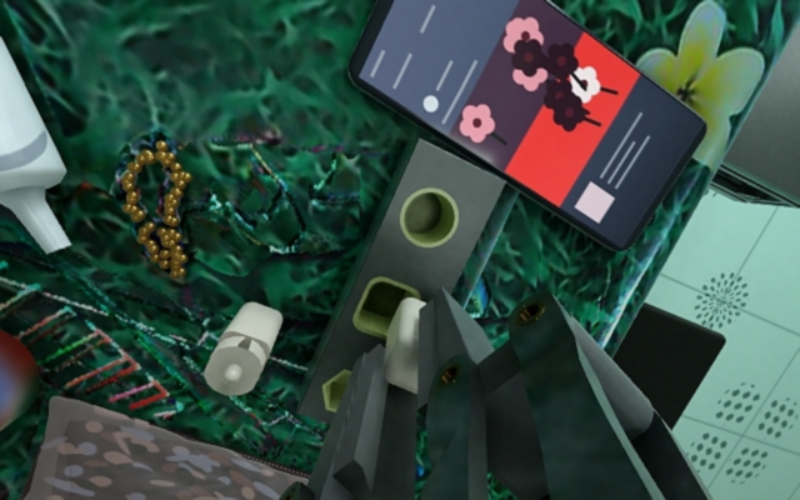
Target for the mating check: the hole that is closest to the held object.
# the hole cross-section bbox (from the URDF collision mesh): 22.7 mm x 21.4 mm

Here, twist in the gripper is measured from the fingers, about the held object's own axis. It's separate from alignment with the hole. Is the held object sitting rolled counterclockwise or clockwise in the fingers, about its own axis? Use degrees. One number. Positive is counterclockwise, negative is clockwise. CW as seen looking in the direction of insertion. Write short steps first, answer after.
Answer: Across its leading end, its midline runs from (394, 315) to (436, 332)
Square in the fingers, that would run from (399, 308) to (431, 339)
So it's rolled about 23° counterclockwise
Final answer: 23
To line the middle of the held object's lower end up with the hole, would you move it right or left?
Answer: left
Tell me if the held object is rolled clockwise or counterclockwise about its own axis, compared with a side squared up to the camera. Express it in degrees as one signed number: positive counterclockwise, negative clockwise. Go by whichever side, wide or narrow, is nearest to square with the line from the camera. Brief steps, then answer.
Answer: Across its leading end, its midline runs from (394, 315) to (436, 332)
Square to the camera, that would run from (392, 325) to (438, 322)
So it's rolled about 28° clockwise
Final answer: -28
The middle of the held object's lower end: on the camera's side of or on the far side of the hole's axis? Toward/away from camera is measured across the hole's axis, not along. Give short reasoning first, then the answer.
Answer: Leading end at (415, 324), hole at (387, 309)
Gap along the axis ≈ 3.3 mm
Pushed straight in, it lands at (414, 320)
Its miss has a component of 19.7 px away from the camera
Scale that way ≈ 2.1 px/mm
Offset = 19.7 / 2.1 = 9.4 mm
Final answer: far side
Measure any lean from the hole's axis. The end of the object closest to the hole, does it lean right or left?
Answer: It leans right.
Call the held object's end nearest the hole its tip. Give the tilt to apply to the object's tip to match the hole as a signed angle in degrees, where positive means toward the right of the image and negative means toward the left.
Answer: -9°
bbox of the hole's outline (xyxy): [358, 281, 415, 336]
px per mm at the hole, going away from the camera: 2.1
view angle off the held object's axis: 26°
